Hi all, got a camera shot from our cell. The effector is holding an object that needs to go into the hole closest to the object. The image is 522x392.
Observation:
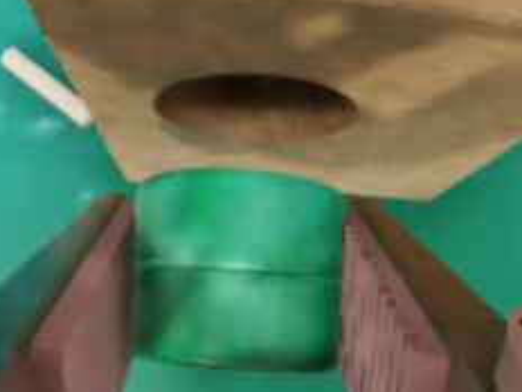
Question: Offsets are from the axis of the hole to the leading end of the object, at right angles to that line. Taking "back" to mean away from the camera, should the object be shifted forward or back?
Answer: back
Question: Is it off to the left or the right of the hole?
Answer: left
